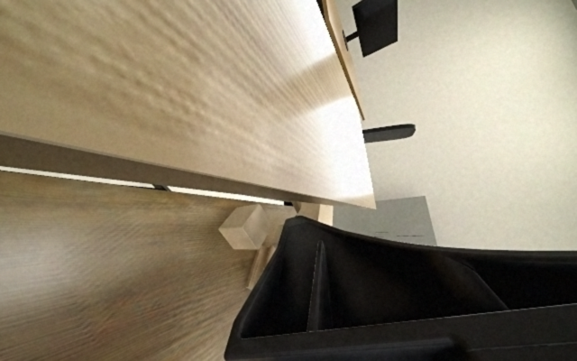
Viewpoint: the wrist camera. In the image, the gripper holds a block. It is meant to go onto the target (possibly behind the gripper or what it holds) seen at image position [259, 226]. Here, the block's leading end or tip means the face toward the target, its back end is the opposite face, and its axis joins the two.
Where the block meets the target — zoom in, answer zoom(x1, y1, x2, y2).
zoom(220, 150, 380, 310)
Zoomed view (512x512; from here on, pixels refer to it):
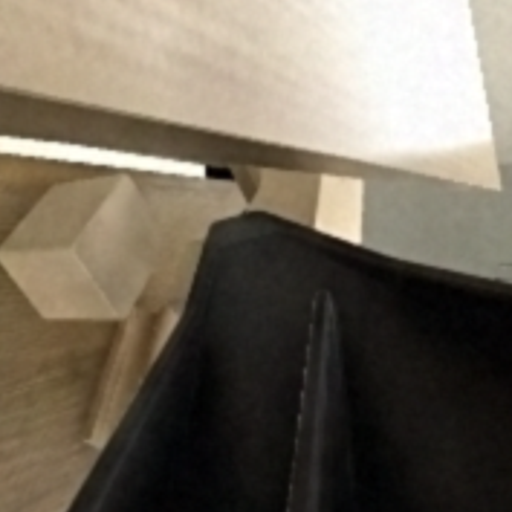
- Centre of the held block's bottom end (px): [227, 238]
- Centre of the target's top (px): [126, 244]
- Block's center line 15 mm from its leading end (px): [284, 230]
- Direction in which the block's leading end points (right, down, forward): [-0.89, 0.22, 0.39]
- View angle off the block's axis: 65°
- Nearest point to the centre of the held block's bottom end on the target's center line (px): [228, 237]
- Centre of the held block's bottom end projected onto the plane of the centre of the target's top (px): [125, 245]
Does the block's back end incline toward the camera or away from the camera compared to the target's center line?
Away
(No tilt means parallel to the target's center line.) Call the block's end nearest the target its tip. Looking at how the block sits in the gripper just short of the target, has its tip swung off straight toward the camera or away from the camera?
Its tip has swung 5° toward the camera.
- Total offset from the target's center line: 0 mm
